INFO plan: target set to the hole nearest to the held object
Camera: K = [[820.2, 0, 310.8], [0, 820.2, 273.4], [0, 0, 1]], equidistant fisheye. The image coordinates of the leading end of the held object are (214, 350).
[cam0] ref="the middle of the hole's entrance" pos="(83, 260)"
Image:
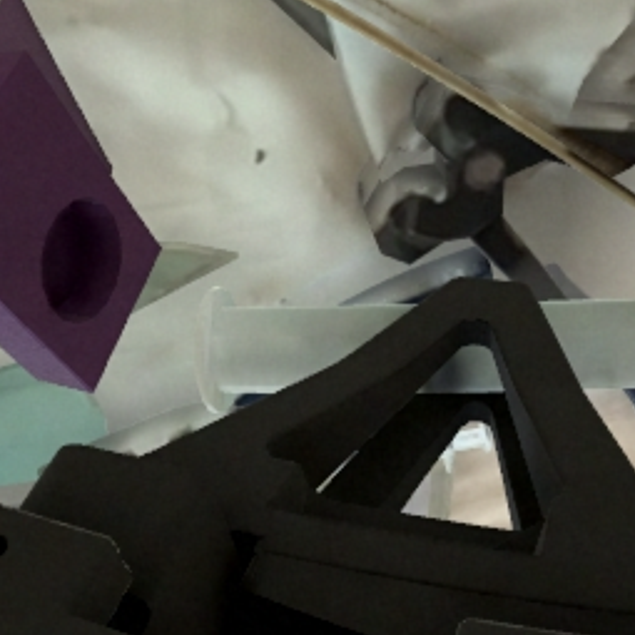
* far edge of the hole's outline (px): (120, 268)
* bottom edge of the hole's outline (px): (73, 323)
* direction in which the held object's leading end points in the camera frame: [-0.98, 0.03, 0.21]
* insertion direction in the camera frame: [-0.91, -0.11, 0.40]
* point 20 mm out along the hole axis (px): (165, 272)
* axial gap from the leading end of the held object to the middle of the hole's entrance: 28.2 mm
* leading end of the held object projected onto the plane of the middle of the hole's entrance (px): (98, 328)
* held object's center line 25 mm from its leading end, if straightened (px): (337, 371)
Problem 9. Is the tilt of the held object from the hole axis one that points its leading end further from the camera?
no
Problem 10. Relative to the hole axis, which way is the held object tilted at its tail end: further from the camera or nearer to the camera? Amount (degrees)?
further, 11 deg
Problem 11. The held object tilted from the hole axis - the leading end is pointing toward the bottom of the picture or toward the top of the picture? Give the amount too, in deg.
down, 9 deg
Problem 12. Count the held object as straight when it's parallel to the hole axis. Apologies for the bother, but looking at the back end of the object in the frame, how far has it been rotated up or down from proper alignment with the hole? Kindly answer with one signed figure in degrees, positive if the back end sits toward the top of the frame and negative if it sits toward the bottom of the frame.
+9°
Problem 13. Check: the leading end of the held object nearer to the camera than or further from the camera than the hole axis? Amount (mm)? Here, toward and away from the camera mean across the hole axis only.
further, 8.5 mm
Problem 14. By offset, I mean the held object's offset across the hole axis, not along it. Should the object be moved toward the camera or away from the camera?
toward the camera
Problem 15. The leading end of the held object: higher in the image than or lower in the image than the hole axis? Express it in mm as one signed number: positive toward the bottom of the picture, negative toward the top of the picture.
12.9
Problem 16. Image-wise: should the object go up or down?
Up
